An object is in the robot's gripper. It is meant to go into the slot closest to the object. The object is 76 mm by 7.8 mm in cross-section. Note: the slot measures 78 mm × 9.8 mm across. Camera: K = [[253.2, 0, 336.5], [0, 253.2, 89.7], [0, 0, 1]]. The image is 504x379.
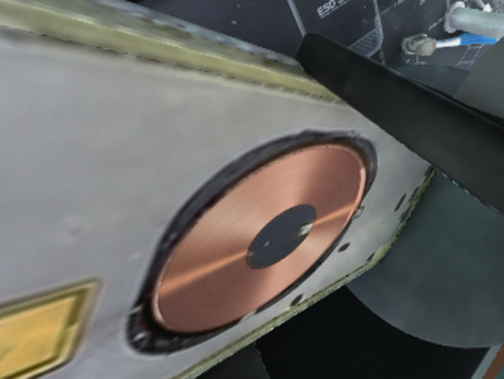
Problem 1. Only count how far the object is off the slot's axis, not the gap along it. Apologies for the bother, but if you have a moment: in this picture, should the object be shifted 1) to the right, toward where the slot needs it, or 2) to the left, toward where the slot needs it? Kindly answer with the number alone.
2
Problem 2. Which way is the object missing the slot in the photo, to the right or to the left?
It's missing it to the right.
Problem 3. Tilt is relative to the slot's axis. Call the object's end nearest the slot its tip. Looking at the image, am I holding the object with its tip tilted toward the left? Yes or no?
No
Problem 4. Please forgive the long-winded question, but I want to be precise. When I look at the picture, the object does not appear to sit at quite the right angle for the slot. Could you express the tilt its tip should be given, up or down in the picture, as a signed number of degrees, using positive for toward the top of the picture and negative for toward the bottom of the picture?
+1.7°
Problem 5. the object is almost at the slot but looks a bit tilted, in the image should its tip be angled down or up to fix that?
its tip should be angled up.
